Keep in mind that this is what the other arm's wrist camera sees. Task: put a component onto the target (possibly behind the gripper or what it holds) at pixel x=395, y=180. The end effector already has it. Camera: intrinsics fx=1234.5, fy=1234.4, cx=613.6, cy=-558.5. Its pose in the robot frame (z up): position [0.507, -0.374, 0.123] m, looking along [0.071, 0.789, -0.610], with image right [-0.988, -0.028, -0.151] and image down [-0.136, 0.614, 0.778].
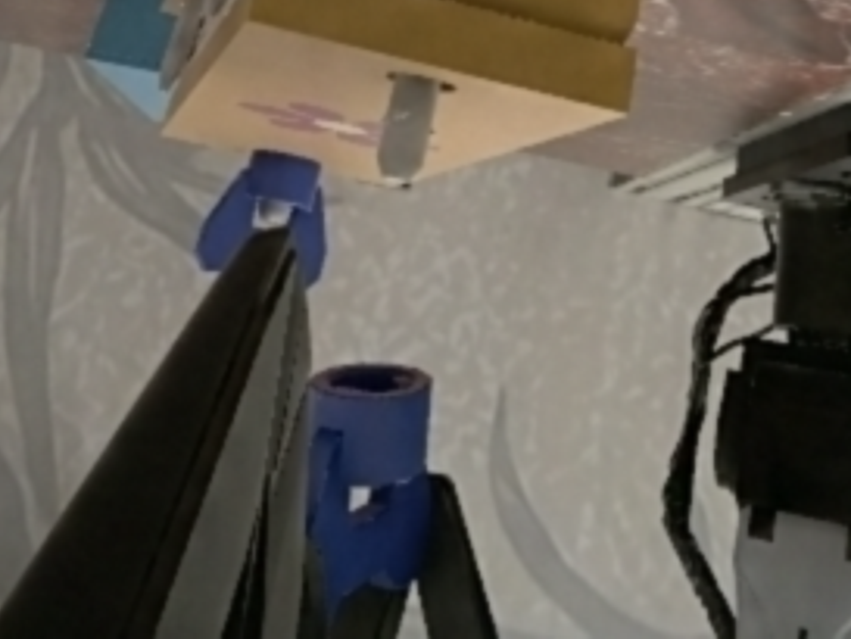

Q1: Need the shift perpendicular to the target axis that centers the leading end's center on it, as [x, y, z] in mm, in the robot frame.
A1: [3.9, 1.8, 0.0]

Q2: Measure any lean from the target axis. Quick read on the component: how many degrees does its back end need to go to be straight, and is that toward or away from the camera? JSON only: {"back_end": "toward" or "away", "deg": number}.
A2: {"back_end": "toward", "deg": 13}

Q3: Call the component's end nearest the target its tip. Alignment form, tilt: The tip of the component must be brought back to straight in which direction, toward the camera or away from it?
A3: The tip must be brought back 13° away from the camera.

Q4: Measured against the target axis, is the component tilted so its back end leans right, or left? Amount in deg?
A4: 8 degrees right

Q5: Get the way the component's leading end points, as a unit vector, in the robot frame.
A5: [0.12, -0.24, -0.96]

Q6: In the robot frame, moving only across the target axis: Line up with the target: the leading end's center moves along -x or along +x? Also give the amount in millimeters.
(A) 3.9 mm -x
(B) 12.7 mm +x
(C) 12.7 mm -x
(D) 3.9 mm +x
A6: D

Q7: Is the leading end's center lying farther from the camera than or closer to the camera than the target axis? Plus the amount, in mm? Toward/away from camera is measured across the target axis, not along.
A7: Unclear from this view: somewhere between 9.0 mm closer and 12.0 mm farther. I'd look again from closer, or from another side.

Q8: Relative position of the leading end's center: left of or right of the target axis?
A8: right

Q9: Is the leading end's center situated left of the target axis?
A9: no
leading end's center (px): (371, 377)
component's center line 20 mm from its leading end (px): (358, 523)
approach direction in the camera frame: [0.15, -0.78, 0.61]
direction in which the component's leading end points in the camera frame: [0.04, -0.91, 0.41]
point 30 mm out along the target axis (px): (351, 375)
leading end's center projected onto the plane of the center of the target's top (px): (414, 182)
